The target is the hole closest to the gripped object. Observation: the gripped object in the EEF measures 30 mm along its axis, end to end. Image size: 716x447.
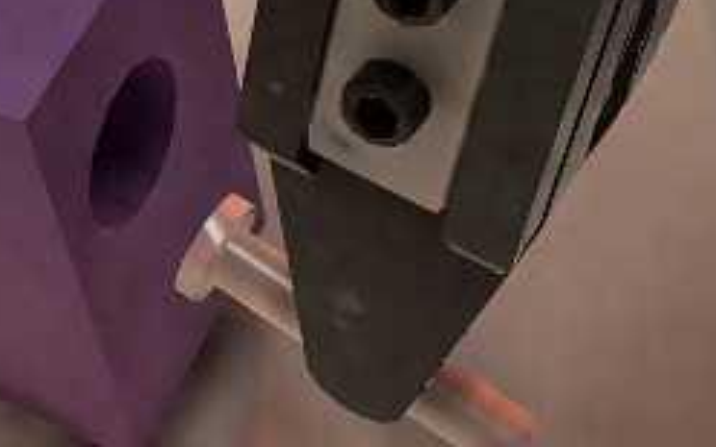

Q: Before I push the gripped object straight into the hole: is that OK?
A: No. Tilt the gripped object's back end 13 degrees toward the top of the picture and 8 degrees to the near side, pivoting on its leading end. Move the gripped object 5.9 mm toward the top of the picture and 7.9 mm to the near side. Then guide it straight in.
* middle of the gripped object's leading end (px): [206, 241]
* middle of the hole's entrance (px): [134, 143]
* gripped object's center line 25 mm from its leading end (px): [466, 412]
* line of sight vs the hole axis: 67 degrees
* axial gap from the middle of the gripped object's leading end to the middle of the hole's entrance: 6.0 mm
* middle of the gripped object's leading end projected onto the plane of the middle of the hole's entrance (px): [145, 218]
